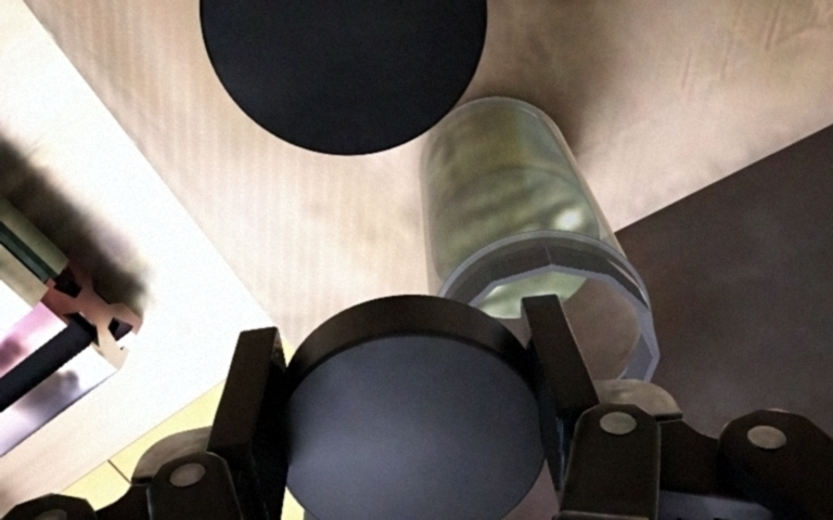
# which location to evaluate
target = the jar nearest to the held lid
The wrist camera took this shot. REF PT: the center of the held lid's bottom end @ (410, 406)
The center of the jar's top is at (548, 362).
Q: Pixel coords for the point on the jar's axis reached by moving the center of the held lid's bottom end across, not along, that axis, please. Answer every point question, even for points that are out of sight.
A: (554, 381)

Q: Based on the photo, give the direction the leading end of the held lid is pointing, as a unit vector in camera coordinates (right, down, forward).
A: [-0.04, -0.46, 0.88]

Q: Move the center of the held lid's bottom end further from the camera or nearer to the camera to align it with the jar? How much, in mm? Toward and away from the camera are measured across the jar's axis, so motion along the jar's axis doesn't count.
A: nearer, 0.5 mm

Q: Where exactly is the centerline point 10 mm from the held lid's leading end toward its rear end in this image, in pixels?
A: (411, 439)

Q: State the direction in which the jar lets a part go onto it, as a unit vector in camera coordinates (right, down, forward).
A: [-0.03, -0.46, 0.89]

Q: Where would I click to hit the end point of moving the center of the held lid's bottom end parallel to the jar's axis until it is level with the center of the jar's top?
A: (409, 385)

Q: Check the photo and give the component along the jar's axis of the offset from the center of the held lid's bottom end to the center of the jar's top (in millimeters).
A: 6.6 mm

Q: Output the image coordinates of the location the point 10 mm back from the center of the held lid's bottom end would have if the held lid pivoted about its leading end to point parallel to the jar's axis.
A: (411, 439)
